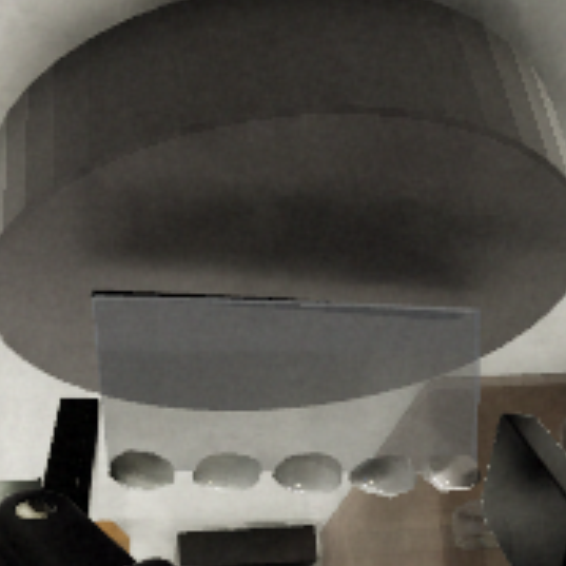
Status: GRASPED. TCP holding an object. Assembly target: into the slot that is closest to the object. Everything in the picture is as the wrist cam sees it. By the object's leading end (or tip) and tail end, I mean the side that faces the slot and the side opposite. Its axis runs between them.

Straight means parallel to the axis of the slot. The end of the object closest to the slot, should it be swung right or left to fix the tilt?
It should be swung left.
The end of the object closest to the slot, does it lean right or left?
It leans right.
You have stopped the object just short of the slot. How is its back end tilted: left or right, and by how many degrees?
Left, 2°
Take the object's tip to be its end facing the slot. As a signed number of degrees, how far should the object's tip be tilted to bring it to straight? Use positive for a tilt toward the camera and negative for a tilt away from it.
-8°
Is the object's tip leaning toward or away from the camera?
It's leaning toward the camera.
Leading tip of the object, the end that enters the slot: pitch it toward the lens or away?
Away
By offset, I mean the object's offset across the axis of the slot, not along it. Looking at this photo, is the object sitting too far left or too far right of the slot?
It's sitting too far right.
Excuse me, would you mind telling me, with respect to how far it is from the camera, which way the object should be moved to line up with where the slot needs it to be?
Farther from the camera
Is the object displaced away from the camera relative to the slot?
No
